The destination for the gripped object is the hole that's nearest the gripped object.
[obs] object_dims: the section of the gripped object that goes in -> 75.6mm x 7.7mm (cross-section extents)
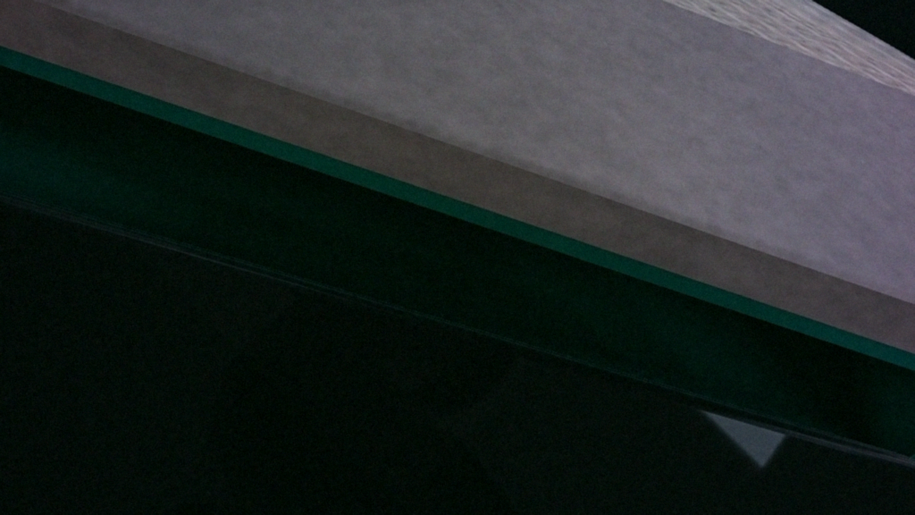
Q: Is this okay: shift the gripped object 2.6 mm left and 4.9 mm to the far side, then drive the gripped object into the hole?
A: Not yet. Tilt the gripped object's rear end 6° to the near side, pivoting on its leading end. Then make that move, and guide it straight in.
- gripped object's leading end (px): [466, 348]
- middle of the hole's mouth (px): [439, 285]
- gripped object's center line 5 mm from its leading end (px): [453, 422]
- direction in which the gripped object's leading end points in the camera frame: [0.16, -0.77, 0.62]
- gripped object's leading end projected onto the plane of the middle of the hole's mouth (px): [484, 244]
